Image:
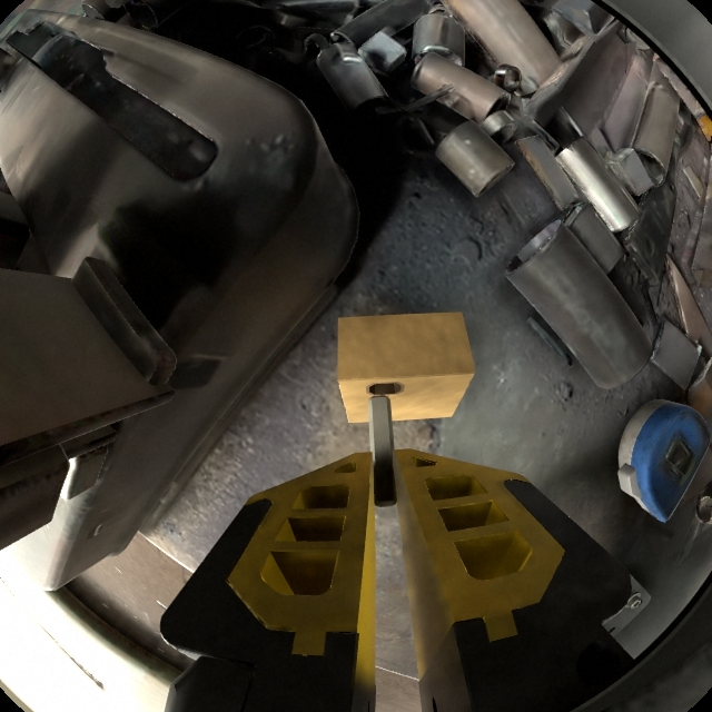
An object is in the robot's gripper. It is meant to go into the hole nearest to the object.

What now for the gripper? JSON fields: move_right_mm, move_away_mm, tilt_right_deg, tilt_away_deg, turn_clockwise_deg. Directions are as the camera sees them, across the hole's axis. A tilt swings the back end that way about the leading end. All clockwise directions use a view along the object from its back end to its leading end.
{"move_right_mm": 2.3, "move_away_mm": -0.4, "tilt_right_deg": -1, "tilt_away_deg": 2, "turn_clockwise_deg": 0}
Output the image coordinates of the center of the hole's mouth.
[385, 389]
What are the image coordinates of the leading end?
[378, 397]
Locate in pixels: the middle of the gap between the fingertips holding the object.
[383, 465]
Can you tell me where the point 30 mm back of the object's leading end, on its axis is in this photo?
[384, 489]
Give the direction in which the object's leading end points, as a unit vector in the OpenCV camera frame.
[-0.03, -0.84, 0.54]
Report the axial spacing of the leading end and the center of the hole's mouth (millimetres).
3 mm
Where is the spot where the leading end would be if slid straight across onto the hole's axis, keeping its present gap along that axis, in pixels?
[385, 396]
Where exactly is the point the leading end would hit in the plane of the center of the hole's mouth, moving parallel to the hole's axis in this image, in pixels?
[378, 390]
